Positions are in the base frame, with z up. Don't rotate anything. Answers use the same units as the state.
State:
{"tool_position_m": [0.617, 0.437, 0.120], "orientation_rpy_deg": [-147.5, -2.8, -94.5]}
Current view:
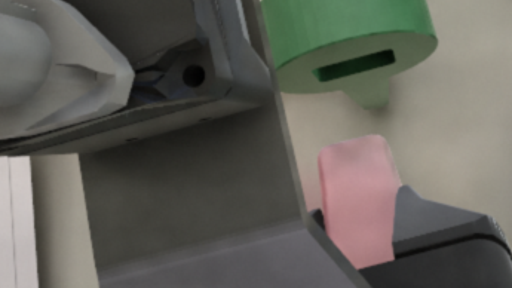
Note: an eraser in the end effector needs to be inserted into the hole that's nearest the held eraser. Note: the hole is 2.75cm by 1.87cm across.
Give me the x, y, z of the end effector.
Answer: [0.617, 0.437, 0.120]
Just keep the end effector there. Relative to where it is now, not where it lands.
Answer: [0.000, 0.000, 0.000]
